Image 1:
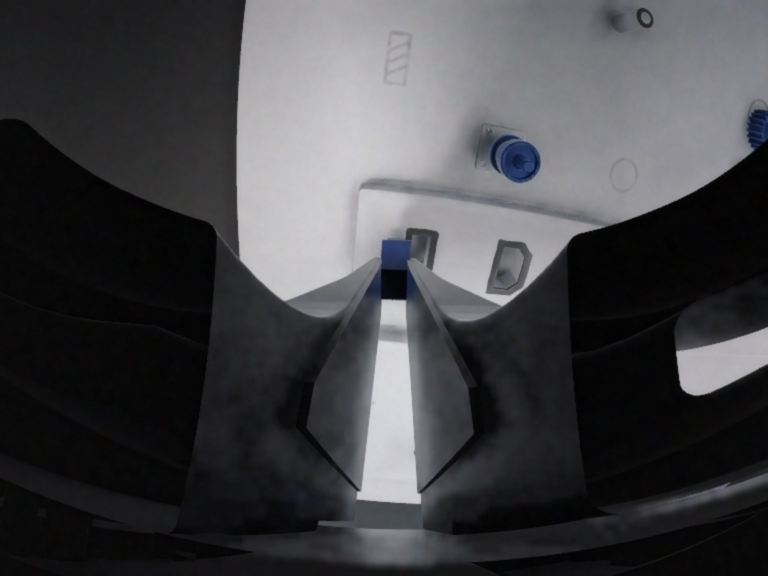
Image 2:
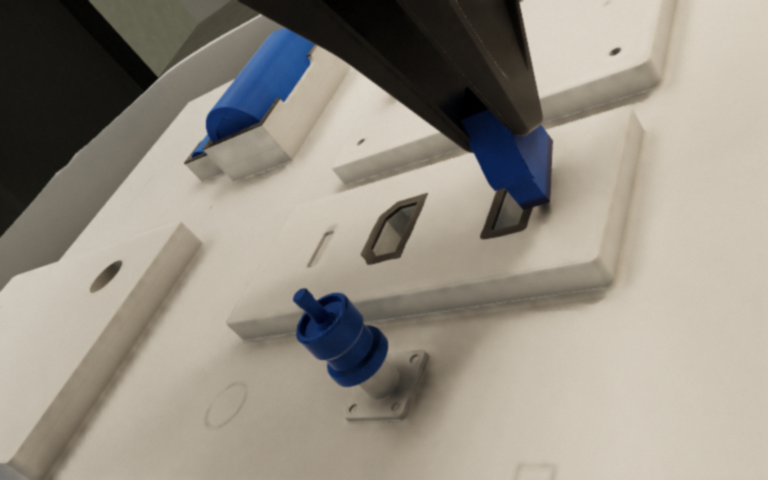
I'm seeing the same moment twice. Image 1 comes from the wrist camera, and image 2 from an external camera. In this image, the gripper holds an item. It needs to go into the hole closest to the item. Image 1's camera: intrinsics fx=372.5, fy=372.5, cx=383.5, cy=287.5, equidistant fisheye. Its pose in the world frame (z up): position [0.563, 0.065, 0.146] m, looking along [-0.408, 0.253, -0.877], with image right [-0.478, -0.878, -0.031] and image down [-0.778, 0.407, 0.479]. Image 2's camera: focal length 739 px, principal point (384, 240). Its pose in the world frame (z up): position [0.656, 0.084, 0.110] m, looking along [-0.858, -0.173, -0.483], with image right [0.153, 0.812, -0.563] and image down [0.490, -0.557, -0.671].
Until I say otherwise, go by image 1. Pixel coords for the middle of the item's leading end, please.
(395, 262)
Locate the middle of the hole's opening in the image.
(418, 259)
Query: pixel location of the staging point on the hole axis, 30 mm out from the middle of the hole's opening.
(423, 298)
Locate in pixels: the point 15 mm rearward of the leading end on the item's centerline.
(395, 274)
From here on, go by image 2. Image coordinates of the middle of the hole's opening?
(514, 198)
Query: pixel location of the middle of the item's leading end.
(538, 174)
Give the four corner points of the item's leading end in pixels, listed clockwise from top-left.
(527, 149), (553, 140), (550, 202), (522, 210)
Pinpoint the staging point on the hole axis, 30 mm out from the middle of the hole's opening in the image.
(447, 100)
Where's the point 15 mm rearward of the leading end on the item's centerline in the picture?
(505, 132)
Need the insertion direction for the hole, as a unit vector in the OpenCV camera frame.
[0.56, 0.67, 0.48]
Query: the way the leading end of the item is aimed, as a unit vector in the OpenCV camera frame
[0.59, 0.55, 0.59]
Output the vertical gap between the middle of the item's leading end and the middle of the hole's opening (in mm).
4.5
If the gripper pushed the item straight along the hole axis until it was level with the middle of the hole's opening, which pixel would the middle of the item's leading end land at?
(547, 188)
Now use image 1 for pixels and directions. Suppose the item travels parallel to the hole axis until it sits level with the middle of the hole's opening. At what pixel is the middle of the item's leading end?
(395, 257)
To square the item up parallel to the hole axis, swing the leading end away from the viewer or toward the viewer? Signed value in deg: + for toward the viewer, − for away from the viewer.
10
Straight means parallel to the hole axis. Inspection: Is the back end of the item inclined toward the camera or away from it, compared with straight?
The back end is inclined 10° toward the camera.
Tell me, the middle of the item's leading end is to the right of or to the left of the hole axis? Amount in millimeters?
8.5 mm left
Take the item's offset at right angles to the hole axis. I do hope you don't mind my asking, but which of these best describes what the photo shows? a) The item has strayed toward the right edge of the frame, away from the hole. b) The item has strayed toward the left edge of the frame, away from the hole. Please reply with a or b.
b
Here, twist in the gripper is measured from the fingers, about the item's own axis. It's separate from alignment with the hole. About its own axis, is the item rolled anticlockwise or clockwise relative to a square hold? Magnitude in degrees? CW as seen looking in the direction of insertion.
0°
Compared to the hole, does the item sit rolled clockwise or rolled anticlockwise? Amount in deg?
6° anticlockwise
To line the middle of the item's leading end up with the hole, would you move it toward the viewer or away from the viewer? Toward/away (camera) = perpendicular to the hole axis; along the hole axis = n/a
Away
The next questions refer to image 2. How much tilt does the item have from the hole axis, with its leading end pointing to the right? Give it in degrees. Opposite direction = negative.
4
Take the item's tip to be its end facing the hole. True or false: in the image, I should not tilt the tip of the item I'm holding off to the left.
False
